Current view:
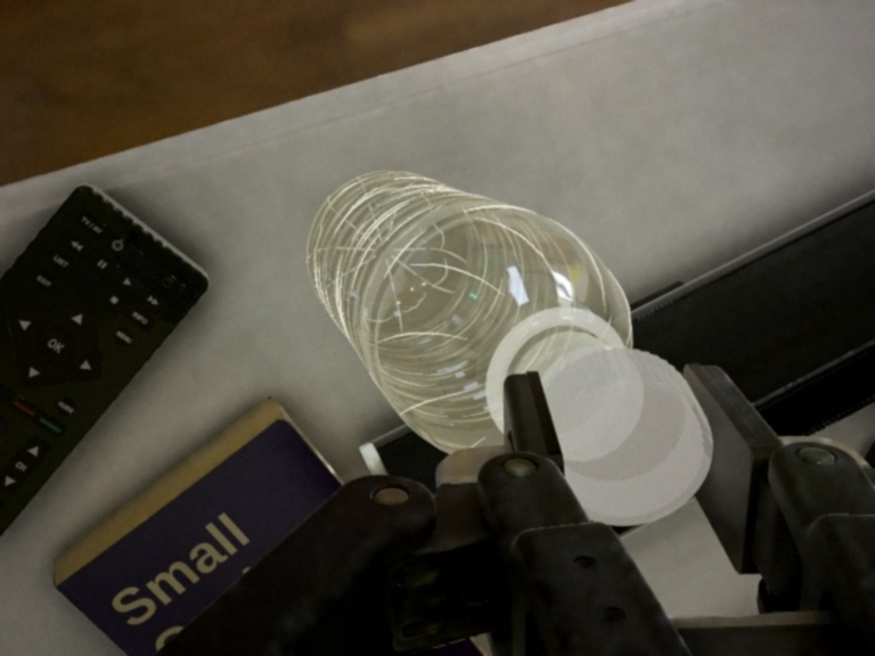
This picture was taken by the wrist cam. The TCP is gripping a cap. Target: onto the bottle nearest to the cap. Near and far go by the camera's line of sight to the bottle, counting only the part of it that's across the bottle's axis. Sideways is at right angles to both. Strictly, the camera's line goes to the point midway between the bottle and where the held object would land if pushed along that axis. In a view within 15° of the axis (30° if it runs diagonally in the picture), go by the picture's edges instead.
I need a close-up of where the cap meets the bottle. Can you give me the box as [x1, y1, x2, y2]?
[490, 310, 760, 580]
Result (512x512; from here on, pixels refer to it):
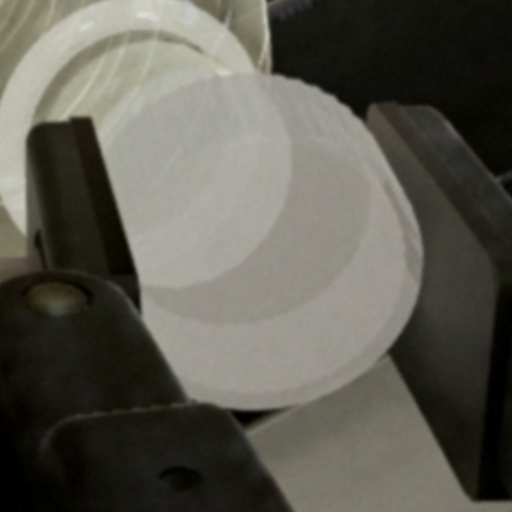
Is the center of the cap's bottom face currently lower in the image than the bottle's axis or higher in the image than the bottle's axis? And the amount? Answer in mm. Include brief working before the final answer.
Leading end at (237, 210), bottle at (187, 179)
Gap along the axis ≈ 10.6 mm
Pushed straight on, it lands at (190, 174)
Its miss has a component of 5.5 px toward the top of the picture
Scale that way ≈ 9.76 px/mm
Offset = 5.5 / 9.76 = 0.6 mm
So: 0.6 mm higher
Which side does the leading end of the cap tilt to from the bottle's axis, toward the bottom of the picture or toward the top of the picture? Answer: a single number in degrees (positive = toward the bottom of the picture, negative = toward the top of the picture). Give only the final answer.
-15
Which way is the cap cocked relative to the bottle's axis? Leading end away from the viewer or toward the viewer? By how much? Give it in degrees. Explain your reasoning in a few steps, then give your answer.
Leading end at (237, 210)
10 mm back along its center line: (257, 260)
If it were straight, that would be at (287, 247)
The difference has a component of 12.3 px toward the viewer
At about 9.23 px/mm, that's 12.3 / 9.23 = 1.3 mm
Its tail end leans asin(1.3 / 10) = 7° that way, so its leading end points away from the viewer
So: 7 degrees away
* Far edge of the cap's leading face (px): (342, 295)
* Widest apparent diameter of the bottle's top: 235 px
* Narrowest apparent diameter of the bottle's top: 201 px
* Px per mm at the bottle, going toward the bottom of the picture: 9.8
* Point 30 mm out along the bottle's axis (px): (336, 291)
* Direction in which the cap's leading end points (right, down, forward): [0.00, -0.37, 0.93]
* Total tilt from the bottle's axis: 17 degrees
